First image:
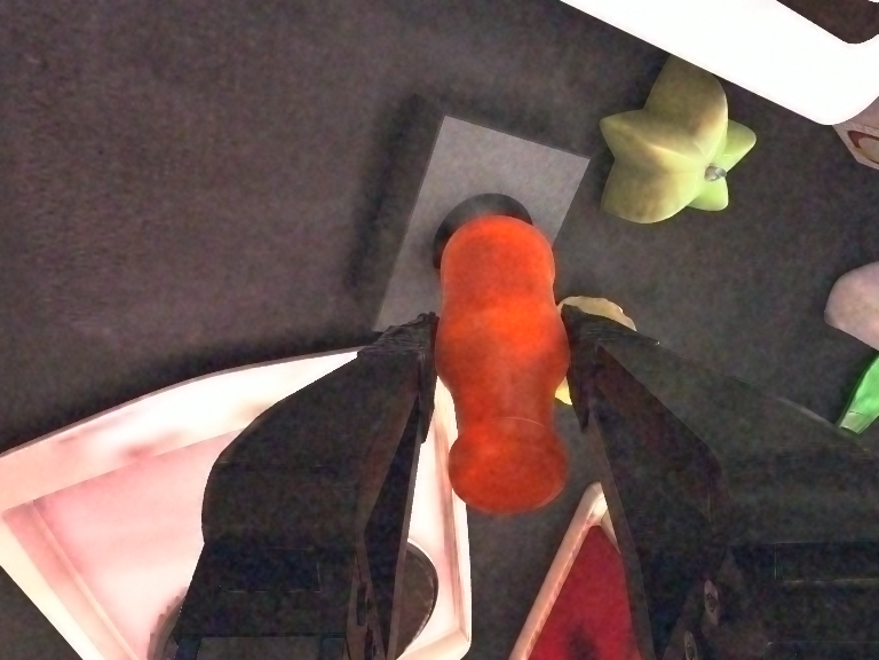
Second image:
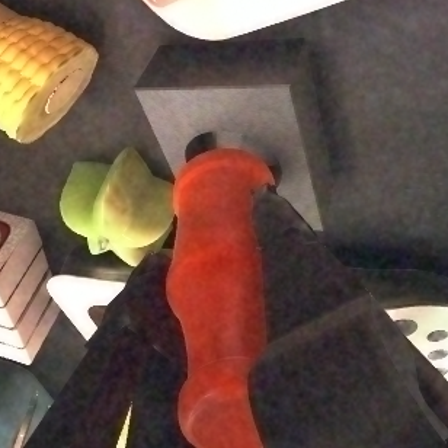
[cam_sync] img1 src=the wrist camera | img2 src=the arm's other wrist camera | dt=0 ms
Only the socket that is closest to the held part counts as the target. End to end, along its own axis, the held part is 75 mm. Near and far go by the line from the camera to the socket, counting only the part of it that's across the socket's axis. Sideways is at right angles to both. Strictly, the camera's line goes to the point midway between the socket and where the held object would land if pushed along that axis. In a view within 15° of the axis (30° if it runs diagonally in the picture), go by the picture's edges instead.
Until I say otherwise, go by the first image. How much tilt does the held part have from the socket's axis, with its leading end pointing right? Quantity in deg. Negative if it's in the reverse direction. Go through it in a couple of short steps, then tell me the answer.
Leading end at (496, 261)
50 mm back along its center line: (504, 387)
If it were straight, that would be at (600, 365)
The difference has a component of 81.9 px left
At about 4.82 px/mm, that's 81.9 / 4.82 = 17.0 mm
Its tail end leans asin(17.0 / 50) = 20° that way, so its leading end points right
Answer: 20
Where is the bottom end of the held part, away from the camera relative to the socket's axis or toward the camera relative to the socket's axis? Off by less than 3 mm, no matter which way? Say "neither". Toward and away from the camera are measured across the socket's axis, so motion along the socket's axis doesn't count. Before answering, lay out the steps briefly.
The first image: leading end at (496, 261), socket at (484, 245)
The second image: leading end at (224, 186), socket at (232, 166)
Let g be the gap along the axis, d the offset away from the first image's camera, and s the offset to the right in the first image
s ≈ -0.7 mm
In the first image it looks 5.5 mm out along the axis: 0.58 g + 0.81 d = 5.5
In the second image it looks 6.7 mm out along the axis: 0.78 g - 0.01 d + 0.62 s = 6.7
Solving: g = 9.1 mm, d = 0.2 mm
Answer: neither
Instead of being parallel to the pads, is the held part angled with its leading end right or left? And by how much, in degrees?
right, 2 degrees
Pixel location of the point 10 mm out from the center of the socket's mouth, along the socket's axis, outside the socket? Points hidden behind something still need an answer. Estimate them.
(499, 260)
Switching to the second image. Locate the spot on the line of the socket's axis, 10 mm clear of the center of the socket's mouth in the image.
(223, 190)
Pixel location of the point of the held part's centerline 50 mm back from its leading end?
(229, 319)
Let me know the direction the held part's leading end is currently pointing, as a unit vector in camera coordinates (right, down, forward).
[-0.05, -0.45, 0.89]
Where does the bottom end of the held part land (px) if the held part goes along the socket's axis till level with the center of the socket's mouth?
(232, 164)
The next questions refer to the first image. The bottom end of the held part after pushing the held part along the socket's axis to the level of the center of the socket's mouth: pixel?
(483, 247)
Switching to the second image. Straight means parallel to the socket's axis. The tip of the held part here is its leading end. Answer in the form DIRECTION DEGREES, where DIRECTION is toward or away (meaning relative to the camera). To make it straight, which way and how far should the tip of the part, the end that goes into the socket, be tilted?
toward 20
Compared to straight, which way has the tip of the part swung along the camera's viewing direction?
Away from the camera
